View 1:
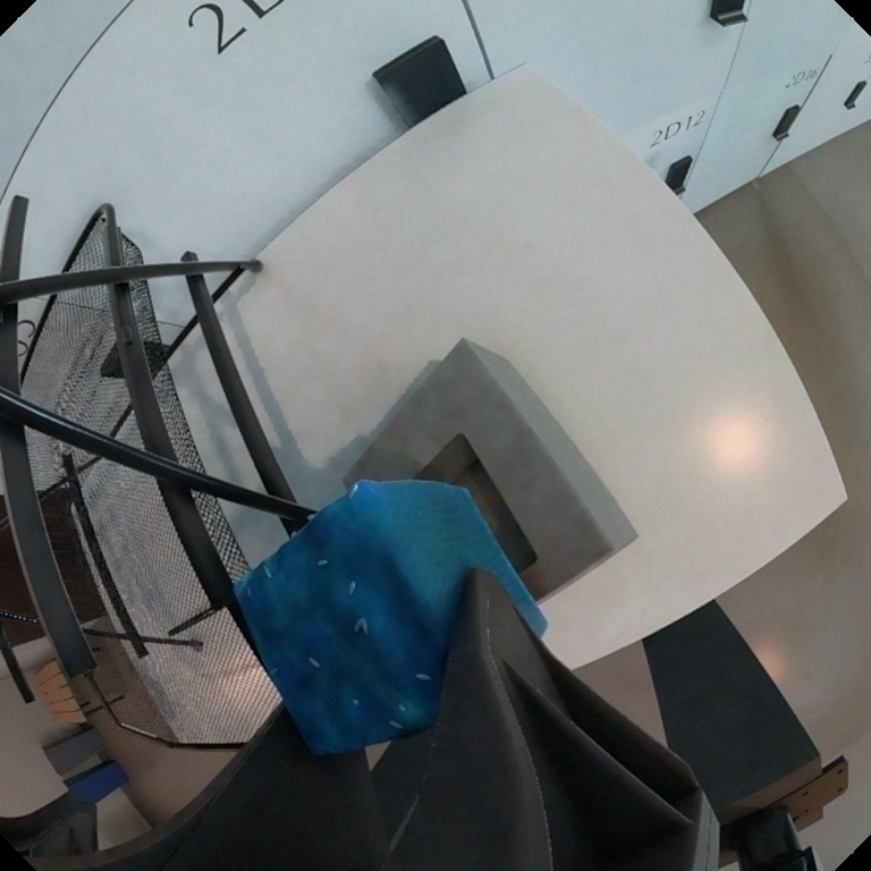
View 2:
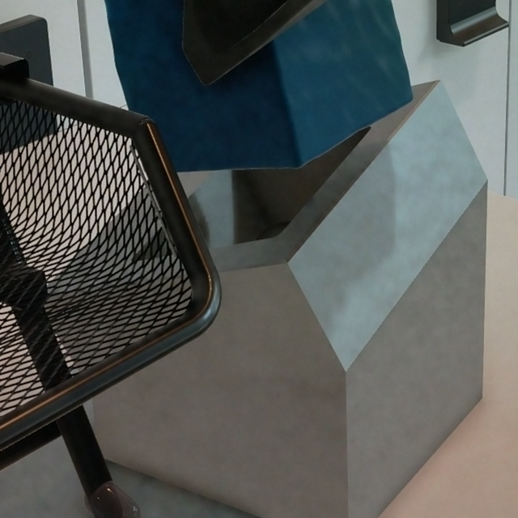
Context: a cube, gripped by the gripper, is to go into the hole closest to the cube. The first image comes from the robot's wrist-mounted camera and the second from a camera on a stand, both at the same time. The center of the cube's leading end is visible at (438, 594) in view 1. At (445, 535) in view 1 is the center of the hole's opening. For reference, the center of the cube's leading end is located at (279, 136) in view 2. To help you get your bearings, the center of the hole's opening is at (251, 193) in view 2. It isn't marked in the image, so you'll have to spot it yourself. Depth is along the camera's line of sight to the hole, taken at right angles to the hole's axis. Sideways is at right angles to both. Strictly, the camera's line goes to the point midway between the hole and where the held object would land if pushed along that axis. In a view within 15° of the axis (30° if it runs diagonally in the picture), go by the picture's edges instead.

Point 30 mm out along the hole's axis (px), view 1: (390, 541)
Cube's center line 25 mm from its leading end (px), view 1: (401, 610)
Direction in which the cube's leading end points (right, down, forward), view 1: [0.45, 0.14, 0.88]
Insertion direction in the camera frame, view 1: [0.65, 0.12, 0.75]
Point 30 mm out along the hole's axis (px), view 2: (206, 109)
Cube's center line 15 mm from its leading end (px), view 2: (267, 87)
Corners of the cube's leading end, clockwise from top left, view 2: (139, 173), (263, 105), (417, 99), (298, 173)
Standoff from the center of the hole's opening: 0.018 m
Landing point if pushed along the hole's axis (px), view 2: (305, 186)
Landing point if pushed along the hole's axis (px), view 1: (467, 586)

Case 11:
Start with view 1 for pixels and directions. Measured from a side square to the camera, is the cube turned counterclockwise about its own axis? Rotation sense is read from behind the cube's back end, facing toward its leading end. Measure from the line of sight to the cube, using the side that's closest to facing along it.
Yes

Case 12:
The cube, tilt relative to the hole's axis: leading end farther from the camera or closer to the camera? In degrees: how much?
14° farther

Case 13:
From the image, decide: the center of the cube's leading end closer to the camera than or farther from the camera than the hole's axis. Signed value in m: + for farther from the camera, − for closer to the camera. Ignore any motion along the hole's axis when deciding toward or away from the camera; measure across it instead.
-0.006

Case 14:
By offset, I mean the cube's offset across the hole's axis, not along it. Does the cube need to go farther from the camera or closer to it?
Farther from the camera, by 6 mm.

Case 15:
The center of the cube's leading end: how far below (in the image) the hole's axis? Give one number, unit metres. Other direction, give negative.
0.022

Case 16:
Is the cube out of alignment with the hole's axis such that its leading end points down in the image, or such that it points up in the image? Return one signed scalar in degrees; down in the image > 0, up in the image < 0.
-3

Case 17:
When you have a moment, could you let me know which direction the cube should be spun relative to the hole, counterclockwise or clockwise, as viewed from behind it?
Counterclockwise
